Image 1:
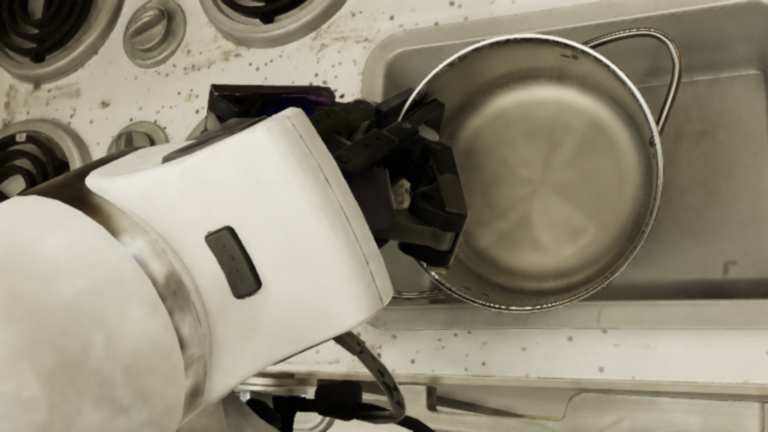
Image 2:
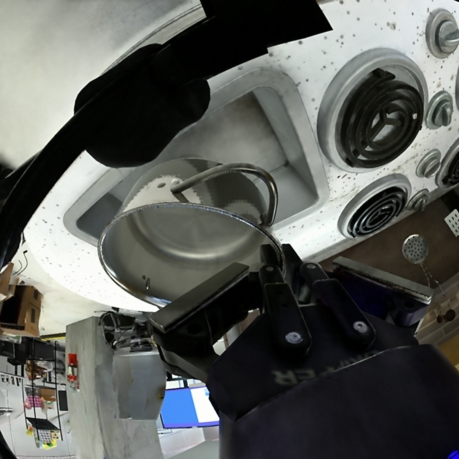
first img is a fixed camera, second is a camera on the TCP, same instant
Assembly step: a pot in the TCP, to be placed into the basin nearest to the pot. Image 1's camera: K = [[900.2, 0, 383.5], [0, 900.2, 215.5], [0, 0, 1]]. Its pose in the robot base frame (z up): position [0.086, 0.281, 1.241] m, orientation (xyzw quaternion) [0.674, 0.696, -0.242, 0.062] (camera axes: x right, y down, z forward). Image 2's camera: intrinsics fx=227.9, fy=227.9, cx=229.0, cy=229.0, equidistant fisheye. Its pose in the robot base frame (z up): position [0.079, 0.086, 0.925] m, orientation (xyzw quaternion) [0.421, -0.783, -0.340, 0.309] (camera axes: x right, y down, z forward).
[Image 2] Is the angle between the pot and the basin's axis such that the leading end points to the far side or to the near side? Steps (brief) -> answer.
Leading end at (197,214)
50 mm back along its center line: (191,262)
If it were straight, that would be at (205,266)
The difference has a component of 4.3 px to the near side
At about 0.66 px/mm, that's 4.3 / 0.66 = 6.5 mm
Its rear end leans asin(6.5 / 50) = 7° that way, so its leading end points to the far side
=> Far side

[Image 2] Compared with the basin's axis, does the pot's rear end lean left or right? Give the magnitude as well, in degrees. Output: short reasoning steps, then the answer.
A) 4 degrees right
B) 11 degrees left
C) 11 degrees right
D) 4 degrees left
Leading end at (197,214)
50 mm back along its center line: (191,262)
If it were straight, that would be at (205,266)
The difference has a component of 13.5 px left
At about 1.39 px/mm, that's 13.5 / 1.39 = 9.7 mm
Its rear end leans asin(9.7 / 50) = 11° that way, so its leading end points right
=> B

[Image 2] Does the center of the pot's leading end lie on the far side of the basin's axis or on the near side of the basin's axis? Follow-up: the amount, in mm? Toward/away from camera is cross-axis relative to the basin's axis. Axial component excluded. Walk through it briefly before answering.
Image 2: leading end at (197,214), basin at (200,211)
Image 1: leading end at (538,184), basin at (564,159)
Let g be the gap along the axis, d the offset away from image 2's camera, and s the offset to the right in image 2
s ≈ -2.7 mm
In image 2 it looks 2.2 mm out along the axis: 0.75 g + 0.66 d + 0.01 s = 2.2
In image 1 it looks -18.3 mm across the axis (right is positive): 0.9 d - 0.43 s = -18.3
Solving: g = 22.0 mm, d = -21.6 mm
=> Near side, 21.6 mm

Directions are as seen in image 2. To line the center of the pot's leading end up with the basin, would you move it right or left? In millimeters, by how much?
Right, 2.7 mm

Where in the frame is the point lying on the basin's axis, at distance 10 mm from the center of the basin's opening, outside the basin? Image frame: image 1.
(559,153)

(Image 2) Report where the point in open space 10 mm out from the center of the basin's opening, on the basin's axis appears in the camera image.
(201,219)

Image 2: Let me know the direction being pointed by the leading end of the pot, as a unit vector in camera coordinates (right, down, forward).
[0.00, -0.72, 0.69]

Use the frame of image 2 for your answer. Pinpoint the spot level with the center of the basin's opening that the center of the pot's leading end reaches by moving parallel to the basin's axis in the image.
(194,196)

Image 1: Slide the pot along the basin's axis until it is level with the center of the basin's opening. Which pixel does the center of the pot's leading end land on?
(548,195)
